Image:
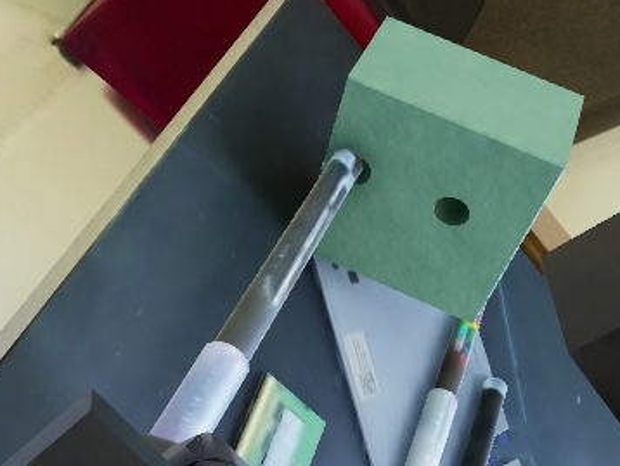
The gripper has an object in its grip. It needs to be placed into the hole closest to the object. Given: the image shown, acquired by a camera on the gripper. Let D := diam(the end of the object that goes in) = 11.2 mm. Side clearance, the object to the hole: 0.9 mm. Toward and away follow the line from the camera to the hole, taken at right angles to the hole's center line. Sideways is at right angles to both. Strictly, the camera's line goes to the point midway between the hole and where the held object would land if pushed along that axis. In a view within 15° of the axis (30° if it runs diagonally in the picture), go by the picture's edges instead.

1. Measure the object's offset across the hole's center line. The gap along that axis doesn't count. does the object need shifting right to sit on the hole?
yes

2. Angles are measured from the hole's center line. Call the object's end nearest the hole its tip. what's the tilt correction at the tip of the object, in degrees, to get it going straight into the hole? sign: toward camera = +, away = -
+3°

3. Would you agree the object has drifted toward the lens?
Yes

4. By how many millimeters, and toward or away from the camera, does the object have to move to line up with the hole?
4.7 mm away from the camera.
